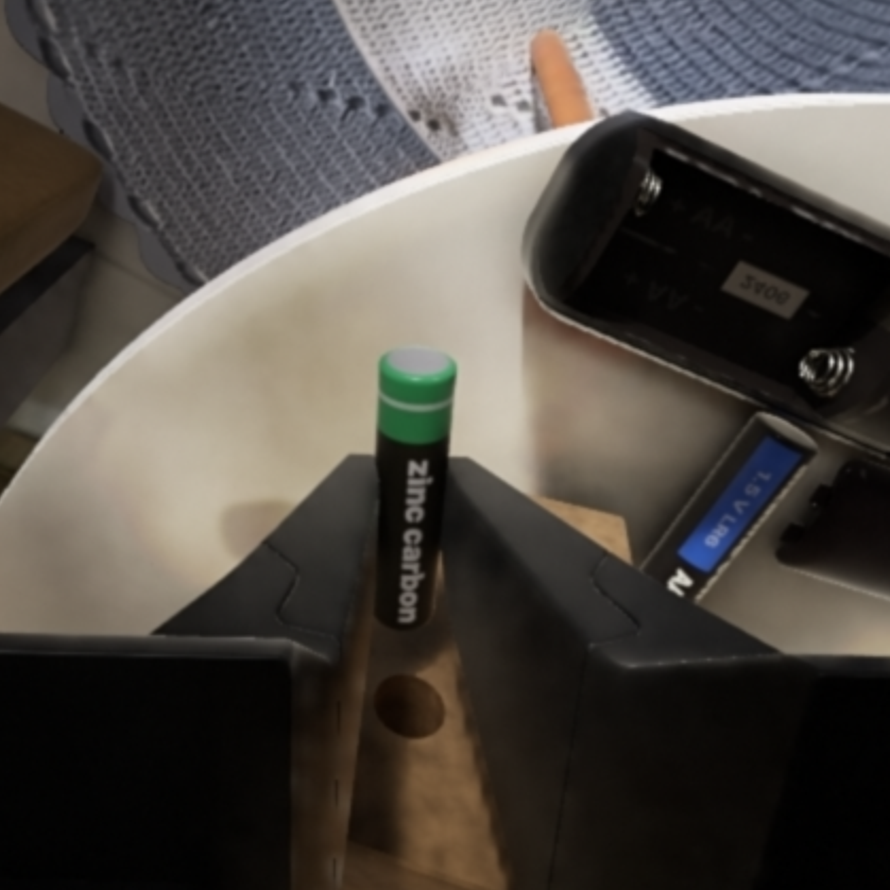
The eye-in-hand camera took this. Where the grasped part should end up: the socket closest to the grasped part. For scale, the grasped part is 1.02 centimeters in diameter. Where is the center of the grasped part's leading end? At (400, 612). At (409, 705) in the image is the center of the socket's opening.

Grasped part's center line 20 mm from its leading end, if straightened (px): (422, 510)
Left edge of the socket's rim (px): (374, 693)

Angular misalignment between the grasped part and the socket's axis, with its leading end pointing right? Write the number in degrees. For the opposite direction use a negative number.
+6

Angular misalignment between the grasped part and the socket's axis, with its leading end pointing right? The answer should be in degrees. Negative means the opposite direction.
+6
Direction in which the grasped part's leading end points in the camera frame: [-0.02, 0.91, 0.42]
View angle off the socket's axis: 40°

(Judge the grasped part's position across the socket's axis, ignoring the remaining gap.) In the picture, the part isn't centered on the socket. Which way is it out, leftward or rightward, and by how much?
Leftward, 4.4 mm

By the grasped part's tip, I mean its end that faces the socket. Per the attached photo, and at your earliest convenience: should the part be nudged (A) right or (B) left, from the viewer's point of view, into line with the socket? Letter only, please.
A

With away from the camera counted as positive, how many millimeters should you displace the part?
-7.1 mm
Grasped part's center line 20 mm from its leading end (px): (407, 509)
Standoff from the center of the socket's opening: 10.6 mm
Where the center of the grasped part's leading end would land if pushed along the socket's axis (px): (390, 660)
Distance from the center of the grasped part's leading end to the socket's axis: 8.4 mm
